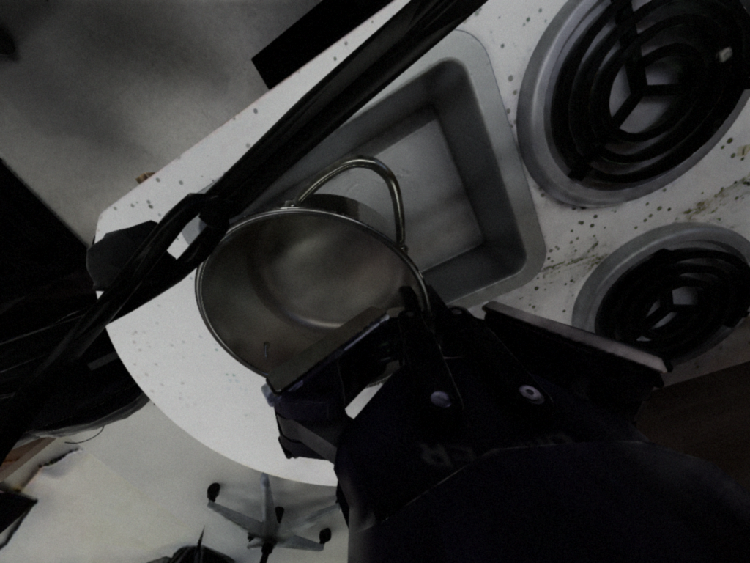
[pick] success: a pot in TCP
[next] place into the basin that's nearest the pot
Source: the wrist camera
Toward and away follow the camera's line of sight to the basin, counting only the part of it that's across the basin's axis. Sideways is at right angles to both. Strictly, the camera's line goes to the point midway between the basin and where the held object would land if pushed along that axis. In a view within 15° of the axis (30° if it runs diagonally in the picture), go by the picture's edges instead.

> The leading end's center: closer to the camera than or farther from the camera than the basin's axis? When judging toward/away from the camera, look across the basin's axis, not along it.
farther
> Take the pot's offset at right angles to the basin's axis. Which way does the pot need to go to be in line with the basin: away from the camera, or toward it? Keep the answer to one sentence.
It needs to go toward the camera.
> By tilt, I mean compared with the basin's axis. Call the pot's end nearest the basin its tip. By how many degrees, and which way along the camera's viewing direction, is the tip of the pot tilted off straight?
9° toward the camera
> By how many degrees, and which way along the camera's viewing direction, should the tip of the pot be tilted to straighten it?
9° away from the camera
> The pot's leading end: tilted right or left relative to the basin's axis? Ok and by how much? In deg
left, 4 degrees
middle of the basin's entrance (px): (362, 245)
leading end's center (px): (333, 269)
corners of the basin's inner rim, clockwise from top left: (188, 222), (460, 47), (532, 267), (302, 367)
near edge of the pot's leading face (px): (359, 207)
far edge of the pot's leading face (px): (313, 316)
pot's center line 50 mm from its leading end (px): (320, 309)
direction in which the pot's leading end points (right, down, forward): [0.02, -0.54, 0.84]
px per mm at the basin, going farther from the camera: 1.2
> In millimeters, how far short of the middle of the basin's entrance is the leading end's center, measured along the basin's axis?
Hard to tell from this far: roughly 7 to 29 mm. A closer look would settle it.
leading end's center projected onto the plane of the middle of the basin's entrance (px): (336, 262)
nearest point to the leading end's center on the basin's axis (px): (361, 250)
